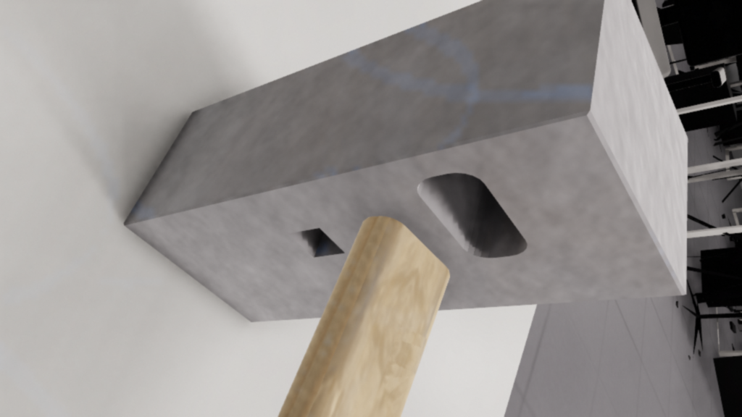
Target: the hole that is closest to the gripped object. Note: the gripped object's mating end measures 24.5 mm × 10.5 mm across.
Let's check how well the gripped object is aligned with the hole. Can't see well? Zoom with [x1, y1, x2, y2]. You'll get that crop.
[260, 67, 610, 417]
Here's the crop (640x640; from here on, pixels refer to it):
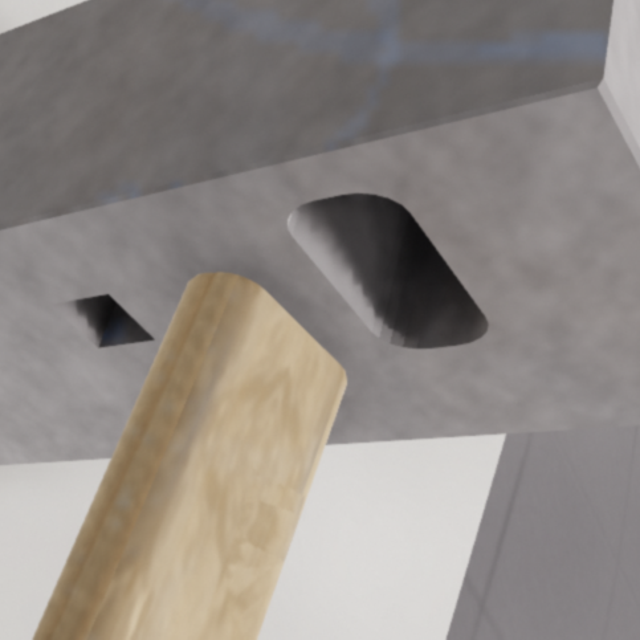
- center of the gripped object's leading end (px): (272, 326)
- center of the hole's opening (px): (389, 276)
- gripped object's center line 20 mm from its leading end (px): (211, 483)
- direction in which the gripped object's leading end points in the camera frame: [0.36, -0.82, 0.44]
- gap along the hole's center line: 10.5 mm
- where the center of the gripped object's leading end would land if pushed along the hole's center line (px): (294, 256)

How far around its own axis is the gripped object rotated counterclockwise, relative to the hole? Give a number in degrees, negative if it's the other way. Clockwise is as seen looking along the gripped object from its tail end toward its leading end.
1

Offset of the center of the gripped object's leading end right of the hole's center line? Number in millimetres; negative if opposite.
-11.6

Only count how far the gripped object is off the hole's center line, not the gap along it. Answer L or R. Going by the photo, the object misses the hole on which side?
L

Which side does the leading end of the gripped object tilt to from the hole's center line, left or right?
right

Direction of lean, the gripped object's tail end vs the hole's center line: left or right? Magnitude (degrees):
5 deg left

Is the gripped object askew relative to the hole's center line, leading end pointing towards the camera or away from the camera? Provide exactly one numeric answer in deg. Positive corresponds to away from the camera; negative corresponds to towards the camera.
-7

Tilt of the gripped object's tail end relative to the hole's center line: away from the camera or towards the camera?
away

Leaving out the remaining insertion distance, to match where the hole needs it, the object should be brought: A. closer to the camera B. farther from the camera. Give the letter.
A

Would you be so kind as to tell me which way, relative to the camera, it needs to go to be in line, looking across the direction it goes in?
Toward the camera
